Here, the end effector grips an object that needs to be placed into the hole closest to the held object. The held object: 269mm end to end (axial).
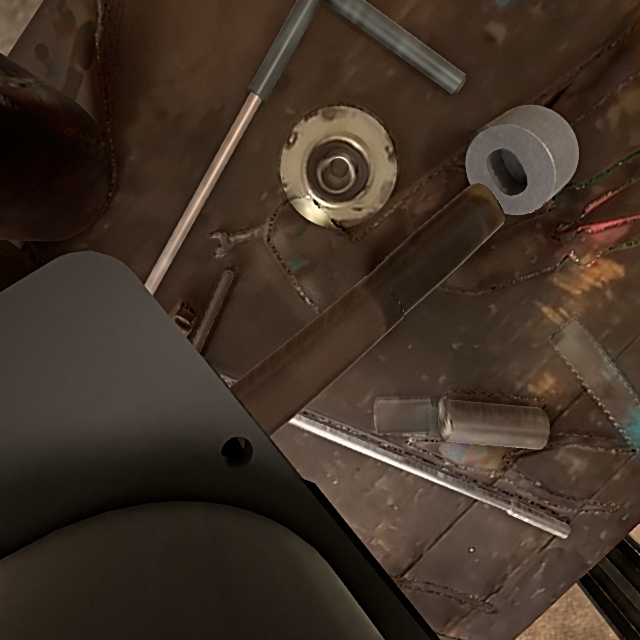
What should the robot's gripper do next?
Swing the object's tail end 5 deg to the near side, pivoting on its leading end. Shift the object 5 mm toward the top of the picture and 4 mm to the far side. Then push it straight in.
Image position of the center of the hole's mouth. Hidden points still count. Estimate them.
(506, 172)
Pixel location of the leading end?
(489, 201)
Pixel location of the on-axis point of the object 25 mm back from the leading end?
(451, 235)
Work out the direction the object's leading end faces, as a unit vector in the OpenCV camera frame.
[0.74, -0.63, 0.26]
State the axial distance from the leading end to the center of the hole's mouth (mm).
23
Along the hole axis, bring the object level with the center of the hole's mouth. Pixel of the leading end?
(520, 175)
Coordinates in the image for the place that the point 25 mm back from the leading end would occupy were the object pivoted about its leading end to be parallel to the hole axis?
(453, 233)
